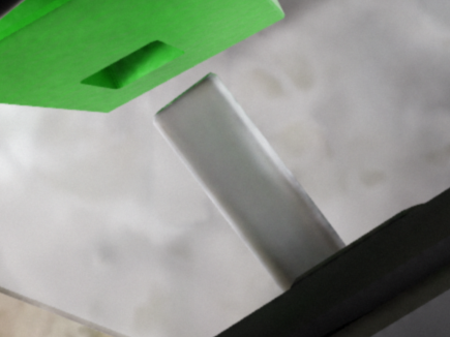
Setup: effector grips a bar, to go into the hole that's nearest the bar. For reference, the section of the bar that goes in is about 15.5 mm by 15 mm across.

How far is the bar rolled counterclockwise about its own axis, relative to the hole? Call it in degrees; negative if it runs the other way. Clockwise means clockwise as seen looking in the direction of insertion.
-10.7
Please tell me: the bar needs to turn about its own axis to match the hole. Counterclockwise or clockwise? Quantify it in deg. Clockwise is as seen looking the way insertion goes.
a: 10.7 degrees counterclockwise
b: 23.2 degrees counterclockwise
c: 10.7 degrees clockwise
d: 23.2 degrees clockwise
a
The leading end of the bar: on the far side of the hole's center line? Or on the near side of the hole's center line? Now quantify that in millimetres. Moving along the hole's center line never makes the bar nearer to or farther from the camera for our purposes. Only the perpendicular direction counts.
far side, 1.6 mm
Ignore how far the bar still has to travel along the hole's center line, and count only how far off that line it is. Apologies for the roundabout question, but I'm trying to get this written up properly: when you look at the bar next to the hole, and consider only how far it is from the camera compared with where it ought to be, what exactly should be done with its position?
Move it closer to the camera
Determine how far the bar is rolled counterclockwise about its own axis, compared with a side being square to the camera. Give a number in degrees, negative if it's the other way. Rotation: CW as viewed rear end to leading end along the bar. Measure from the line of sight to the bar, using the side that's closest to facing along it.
3.5
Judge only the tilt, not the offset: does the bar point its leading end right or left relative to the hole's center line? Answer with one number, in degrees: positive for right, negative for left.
-12.5
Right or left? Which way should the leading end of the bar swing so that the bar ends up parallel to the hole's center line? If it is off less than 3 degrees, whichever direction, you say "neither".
right
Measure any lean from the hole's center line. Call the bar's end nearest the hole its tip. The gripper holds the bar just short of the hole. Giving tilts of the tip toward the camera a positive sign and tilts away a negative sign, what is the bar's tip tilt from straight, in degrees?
+13.5°
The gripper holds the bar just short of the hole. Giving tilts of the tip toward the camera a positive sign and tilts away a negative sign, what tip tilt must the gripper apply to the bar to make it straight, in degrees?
-13.5°
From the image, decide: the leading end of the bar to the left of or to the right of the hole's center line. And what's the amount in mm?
right, 6.2 mm
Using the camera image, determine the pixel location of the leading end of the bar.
(183, 92)
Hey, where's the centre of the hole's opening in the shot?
(135, 66)
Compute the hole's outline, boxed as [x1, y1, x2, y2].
[77, 39, 187, 89]
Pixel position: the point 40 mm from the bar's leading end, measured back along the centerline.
(305, 252)
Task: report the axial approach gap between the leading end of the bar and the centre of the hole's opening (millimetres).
8.3 mm
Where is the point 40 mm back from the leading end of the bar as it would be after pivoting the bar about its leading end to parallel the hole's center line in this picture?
(274, 287)
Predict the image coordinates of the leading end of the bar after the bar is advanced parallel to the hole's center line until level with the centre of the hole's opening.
(165, 55)
